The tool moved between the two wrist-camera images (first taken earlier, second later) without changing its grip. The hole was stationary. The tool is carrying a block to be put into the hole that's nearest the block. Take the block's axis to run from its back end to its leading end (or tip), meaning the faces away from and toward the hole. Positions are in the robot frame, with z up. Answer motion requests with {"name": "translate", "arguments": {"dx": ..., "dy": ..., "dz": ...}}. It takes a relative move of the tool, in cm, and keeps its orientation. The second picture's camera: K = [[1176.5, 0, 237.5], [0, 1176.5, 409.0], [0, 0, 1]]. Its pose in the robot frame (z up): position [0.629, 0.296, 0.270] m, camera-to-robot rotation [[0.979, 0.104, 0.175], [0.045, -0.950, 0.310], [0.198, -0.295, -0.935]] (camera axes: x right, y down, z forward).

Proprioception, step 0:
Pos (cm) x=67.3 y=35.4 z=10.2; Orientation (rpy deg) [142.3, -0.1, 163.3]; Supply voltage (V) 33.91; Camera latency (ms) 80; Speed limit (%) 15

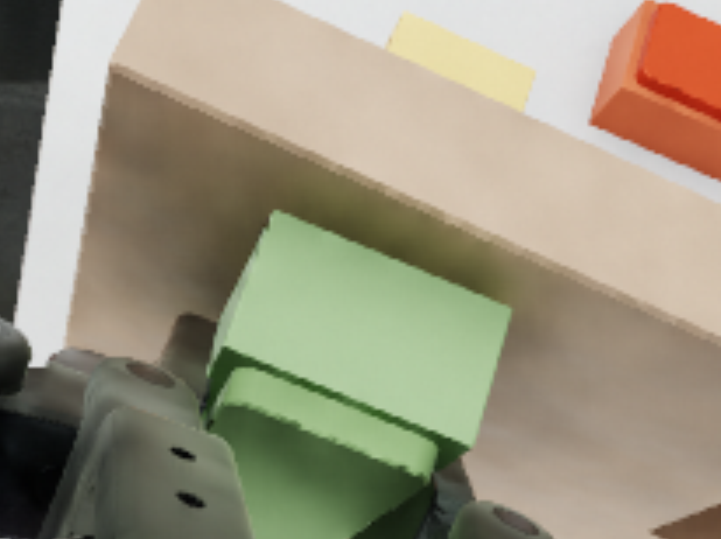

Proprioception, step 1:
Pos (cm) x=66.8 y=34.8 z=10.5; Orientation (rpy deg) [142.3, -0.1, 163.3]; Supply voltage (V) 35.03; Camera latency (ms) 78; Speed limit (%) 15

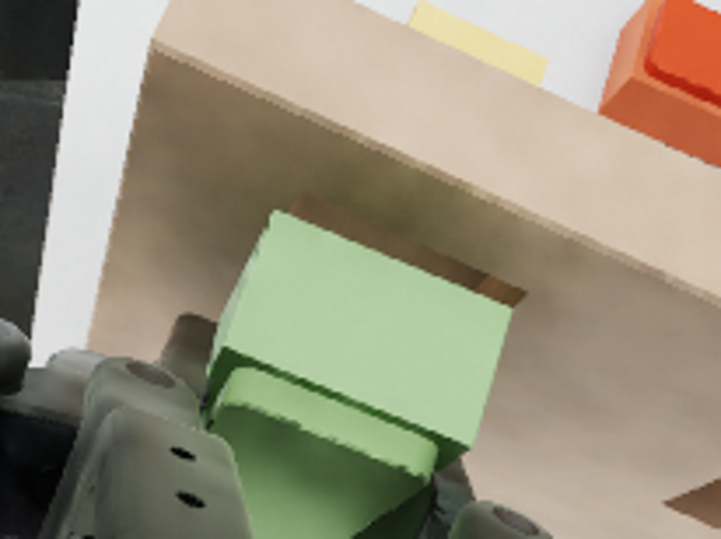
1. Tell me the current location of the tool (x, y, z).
x=66.8 y=34.8 z=10.5
